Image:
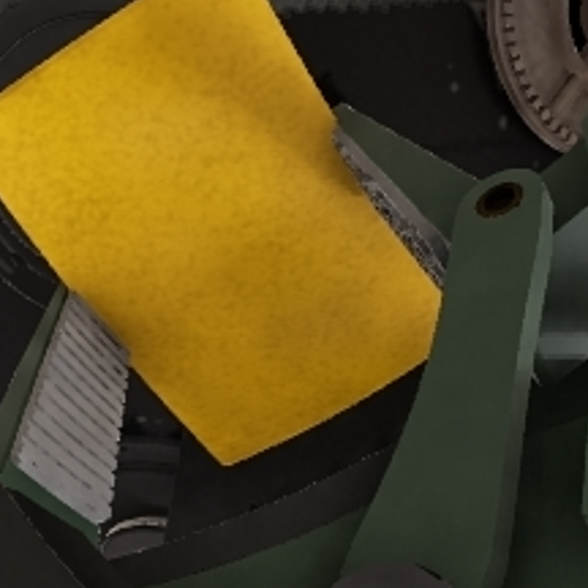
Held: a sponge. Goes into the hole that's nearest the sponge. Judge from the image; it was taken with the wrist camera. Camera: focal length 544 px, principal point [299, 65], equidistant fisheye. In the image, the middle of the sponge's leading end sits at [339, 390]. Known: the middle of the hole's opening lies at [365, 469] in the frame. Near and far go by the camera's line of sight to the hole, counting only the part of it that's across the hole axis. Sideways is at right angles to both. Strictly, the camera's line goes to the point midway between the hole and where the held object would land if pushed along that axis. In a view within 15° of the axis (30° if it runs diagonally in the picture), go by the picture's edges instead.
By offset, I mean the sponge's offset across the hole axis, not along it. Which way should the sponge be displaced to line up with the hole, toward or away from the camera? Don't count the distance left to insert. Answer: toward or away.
toward
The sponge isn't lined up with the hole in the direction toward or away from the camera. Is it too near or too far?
Too far
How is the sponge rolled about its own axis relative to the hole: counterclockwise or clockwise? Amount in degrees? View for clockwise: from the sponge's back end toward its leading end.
0 degrees
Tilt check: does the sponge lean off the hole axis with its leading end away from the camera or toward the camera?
Away
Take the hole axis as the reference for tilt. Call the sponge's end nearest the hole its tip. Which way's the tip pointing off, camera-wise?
Away from the camera.
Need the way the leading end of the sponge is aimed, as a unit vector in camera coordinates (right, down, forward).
[0.52, 0.85, 0.12]
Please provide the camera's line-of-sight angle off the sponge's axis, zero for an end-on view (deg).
53 degrees
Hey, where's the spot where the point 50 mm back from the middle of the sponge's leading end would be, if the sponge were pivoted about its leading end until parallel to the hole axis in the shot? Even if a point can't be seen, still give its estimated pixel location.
[238, 261]
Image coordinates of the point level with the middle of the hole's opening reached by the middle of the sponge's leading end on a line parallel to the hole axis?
[382, 439]
